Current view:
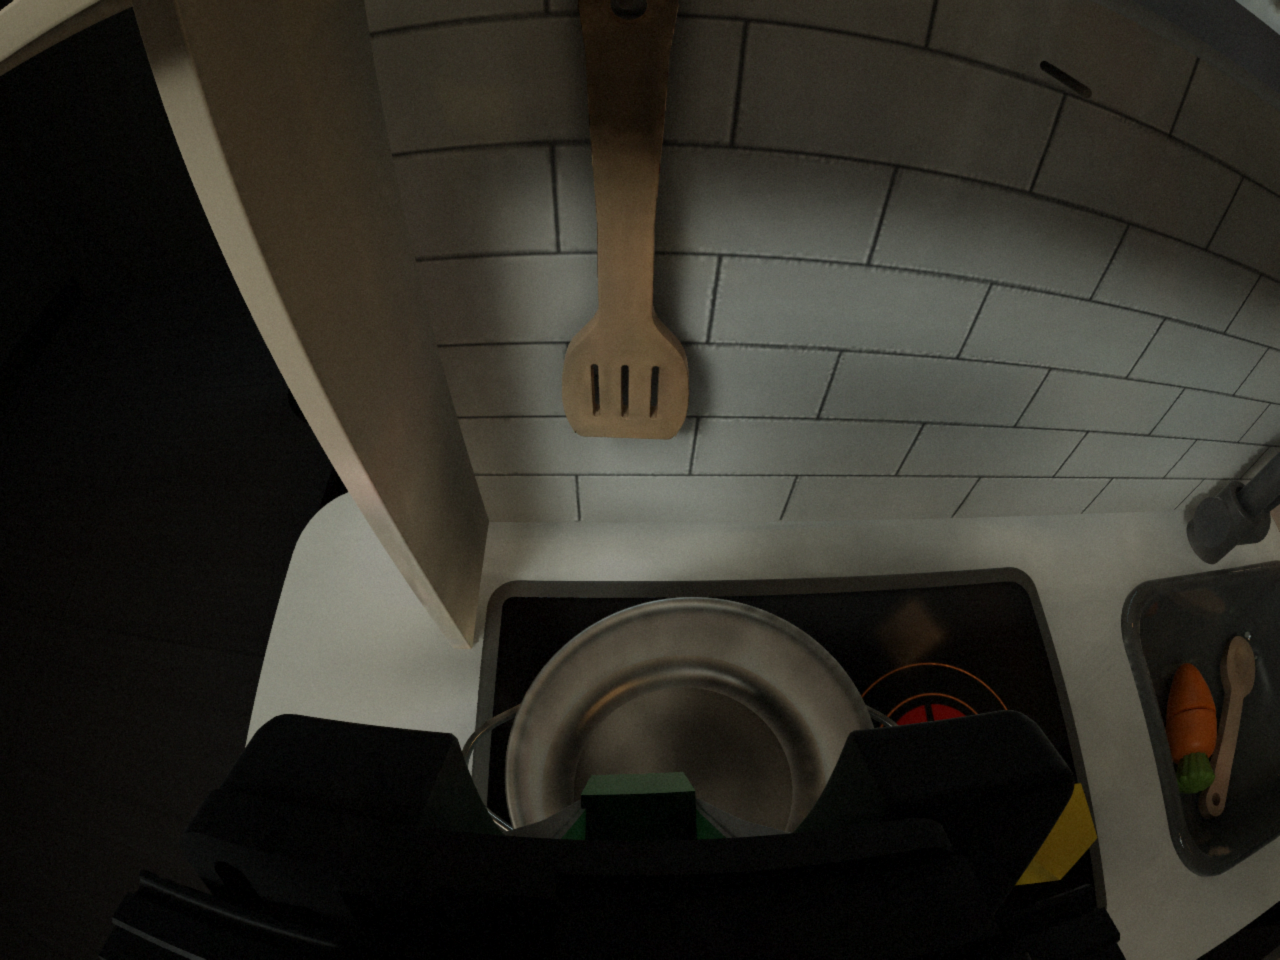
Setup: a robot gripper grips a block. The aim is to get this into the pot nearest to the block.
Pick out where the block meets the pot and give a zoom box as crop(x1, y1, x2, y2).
crop(320, 230, 1050, 960)
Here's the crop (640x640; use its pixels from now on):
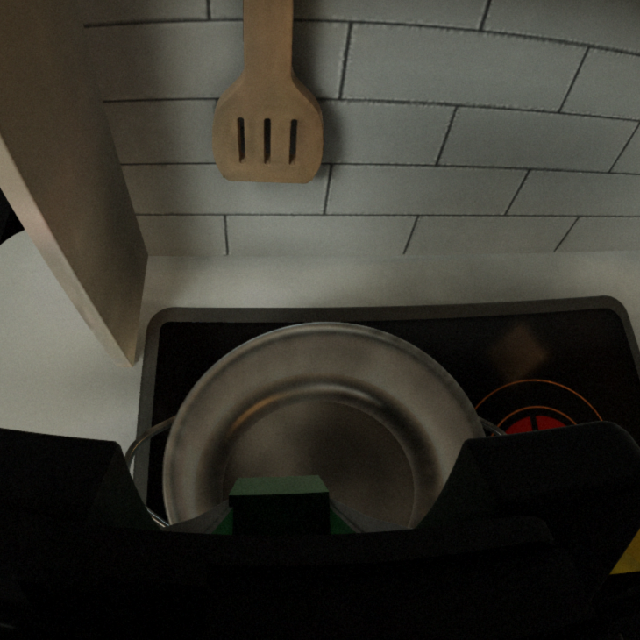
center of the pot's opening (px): (332, 471)
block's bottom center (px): (280, 529)
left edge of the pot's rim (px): (170, 468)
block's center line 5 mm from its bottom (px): (280, 533)
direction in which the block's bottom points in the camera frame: [-0.01, 0.34, 0.94]
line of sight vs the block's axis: 13.1 degrees
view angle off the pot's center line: 11.6 degrees
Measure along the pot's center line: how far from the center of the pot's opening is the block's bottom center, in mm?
Unclear when looking along the axis: roughly 0 to 17 mm. A side view would settle it.
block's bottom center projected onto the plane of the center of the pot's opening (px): (280, 531)
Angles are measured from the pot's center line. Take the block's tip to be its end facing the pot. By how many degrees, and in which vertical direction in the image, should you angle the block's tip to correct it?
16.8° down
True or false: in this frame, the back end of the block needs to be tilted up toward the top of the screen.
True
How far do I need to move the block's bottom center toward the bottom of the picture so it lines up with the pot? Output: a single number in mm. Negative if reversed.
-22
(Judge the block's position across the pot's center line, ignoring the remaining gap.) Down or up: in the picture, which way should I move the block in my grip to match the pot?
up
